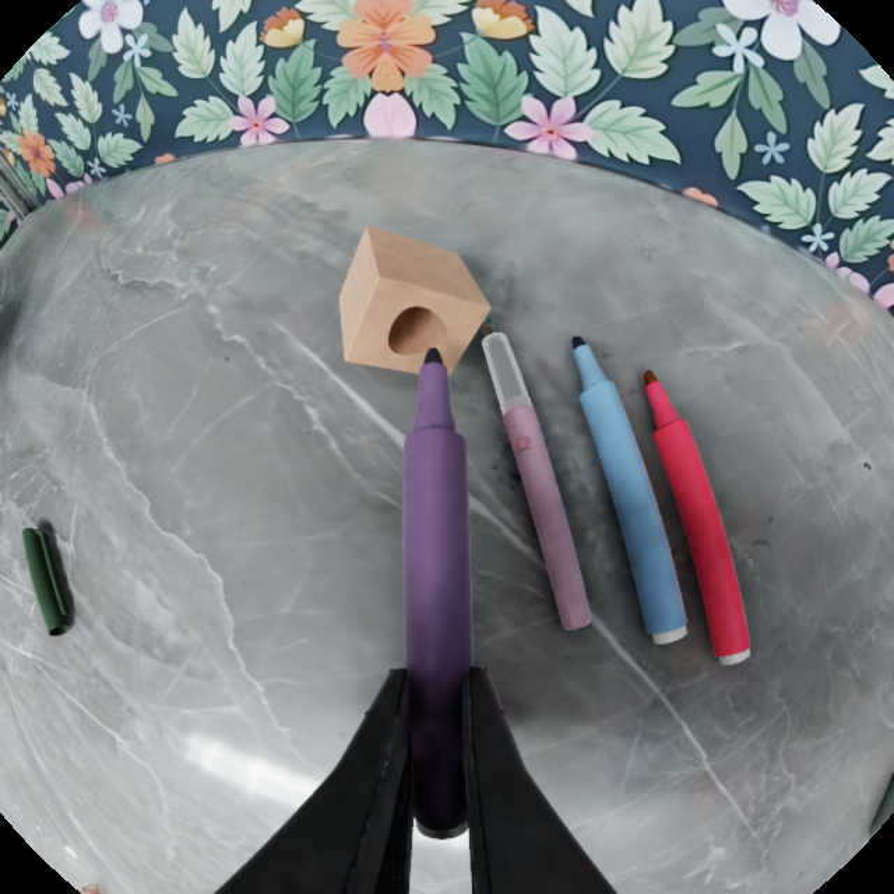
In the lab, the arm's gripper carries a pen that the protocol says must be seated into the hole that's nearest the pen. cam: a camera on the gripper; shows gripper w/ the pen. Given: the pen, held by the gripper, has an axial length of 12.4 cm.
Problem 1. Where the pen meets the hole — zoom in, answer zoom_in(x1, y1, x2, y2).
zoom_in(360, 240, 710, 590)
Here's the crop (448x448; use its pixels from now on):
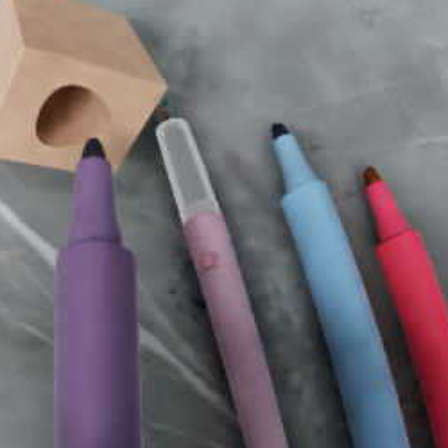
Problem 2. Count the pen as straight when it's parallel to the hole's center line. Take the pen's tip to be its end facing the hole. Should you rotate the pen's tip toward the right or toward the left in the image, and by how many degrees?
Toward the left, 15.8°
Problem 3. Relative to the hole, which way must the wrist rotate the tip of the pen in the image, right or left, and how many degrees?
Left, 15.8 degrees
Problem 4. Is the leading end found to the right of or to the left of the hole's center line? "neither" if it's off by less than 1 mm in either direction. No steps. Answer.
Right
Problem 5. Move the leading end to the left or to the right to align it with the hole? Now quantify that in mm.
3.2 mm left
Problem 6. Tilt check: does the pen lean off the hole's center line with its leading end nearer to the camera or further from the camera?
Nearer
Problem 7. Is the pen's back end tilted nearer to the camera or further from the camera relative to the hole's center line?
Further
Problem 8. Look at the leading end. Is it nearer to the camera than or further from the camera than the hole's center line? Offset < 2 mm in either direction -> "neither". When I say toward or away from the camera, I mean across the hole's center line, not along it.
Nearer
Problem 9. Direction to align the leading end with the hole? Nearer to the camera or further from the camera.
Further
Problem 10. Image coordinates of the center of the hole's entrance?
x=72, y=118
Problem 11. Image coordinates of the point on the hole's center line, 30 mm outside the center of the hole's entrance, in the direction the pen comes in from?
x=103, y=212
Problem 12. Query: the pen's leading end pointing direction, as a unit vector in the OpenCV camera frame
[-0.02, -0.95, 0.32]
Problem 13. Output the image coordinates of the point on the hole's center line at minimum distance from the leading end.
x=82, y=149
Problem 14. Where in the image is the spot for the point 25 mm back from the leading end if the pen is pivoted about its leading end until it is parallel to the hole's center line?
x=125, y=224
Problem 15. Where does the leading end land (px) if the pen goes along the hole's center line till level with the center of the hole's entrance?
x=83, y=106
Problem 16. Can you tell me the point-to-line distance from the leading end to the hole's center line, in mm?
4.0
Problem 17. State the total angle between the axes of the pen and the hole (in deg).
21.6
